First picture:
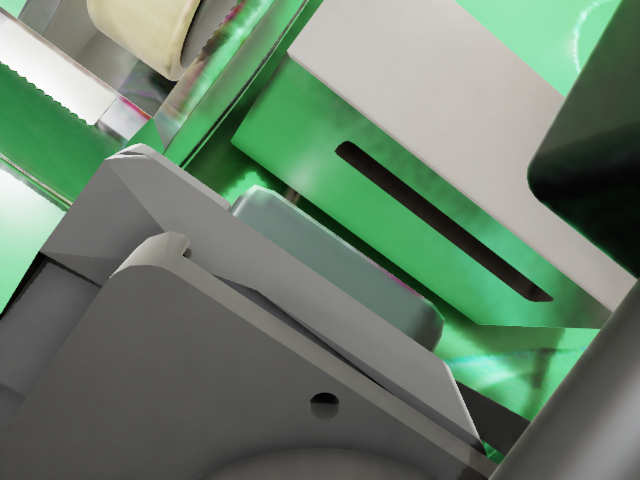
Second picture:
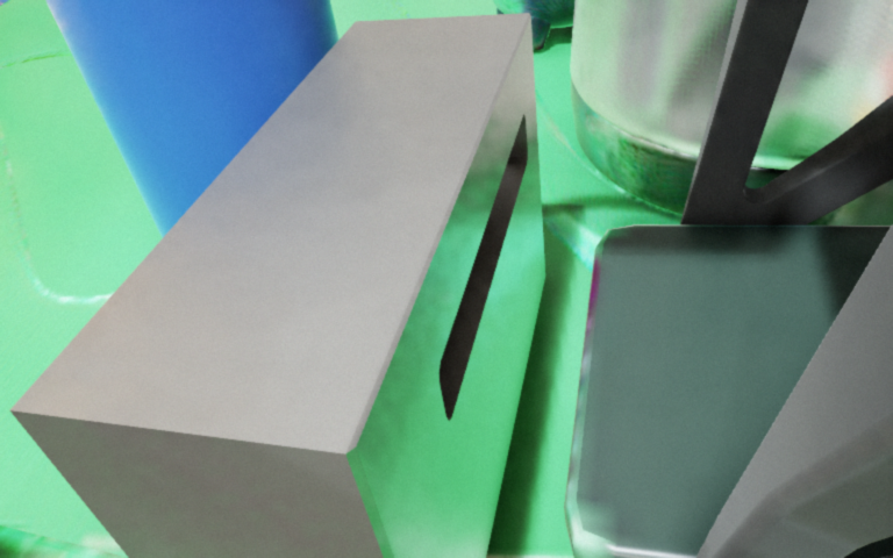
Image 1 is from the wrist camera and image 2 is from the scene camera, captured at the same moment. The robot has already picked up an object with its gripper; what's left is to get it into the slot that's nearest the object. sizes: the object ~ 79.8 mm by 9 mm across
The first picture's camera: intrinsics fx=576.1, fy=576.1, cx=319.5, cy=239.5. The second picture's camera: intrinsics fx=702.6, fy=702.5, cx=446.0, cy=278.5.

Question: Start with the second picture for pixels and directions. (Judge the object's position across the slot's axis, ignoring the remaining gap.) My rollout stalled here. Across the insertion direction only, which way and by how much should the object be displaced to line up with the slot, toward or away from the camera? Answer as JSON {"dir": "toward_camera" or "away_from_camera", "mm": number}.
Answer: {"dir": "away_from_camera", "mm": 2.0}
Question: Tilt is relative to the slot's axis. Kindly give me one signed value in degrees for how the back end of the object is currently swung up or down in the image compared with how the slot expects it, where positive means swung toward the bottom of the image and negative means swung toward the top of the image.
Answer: -1.7°
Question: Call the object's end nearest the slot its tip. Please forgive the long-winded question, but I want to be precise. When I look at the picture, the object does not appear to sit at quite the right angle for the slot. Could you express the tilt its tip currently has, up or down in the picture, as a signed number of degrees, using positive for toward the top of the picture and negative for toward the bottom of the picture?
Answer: -1.7°
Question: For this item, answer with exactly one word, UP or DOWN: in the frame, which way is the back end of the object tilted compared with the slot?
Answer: UP
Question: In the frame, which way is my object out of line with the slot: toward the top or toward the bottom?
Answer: bottom
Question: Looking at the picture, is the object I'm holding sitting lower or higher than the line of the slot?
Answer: lower
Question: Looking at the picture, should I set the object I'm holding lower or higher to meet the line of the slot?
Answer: higher
